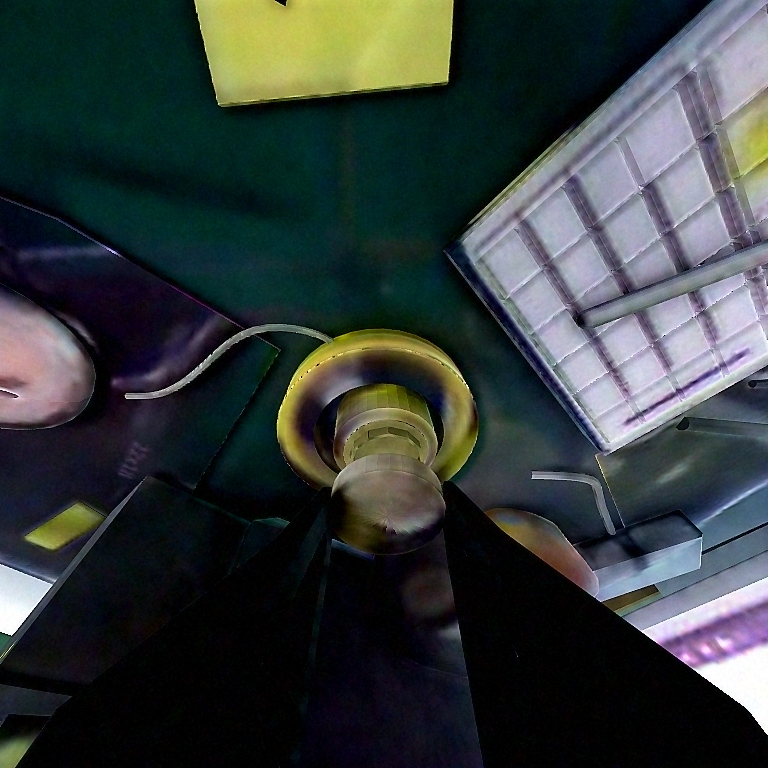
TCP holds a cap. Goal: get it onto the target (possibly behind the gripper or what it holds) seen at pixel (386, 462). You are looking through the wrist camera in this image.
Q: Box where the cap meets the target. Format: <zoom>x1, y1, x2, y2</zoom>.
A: <zoom>270, 330, 530, 590</zoom>
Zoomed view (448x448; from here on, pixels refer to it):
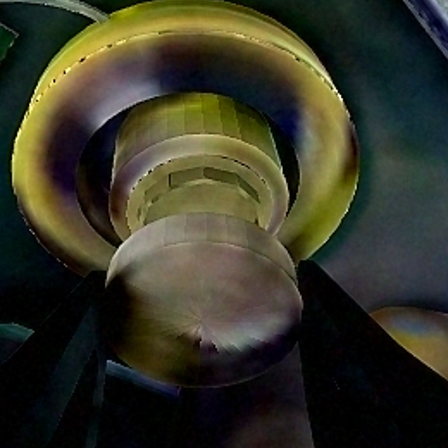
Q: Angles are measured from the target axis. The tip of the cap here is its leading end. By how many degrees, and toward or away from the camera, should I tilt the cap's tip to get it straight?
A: 5.3 degrees, toward the camera.
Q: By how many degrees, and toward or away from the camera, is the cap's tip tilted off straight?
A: 5.3 degrees, away from the camera.
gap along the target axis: 27.6 mm
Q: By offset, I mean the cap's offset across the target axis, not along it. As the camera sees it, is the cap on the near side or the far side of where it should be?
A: the near side
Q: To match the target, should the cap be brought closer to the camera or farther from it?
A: Farther
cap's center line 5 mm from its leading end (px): (201,307)
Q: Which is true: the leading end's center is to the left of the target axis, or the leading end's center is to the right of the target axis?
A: left
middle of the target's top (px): (201,229)
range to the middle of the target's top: 14.6 cm
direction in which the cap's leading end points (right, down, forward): [0.00, -0.44, 0.90]
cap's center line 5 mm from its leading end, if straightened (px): (203,308)
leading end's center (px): (201,288)
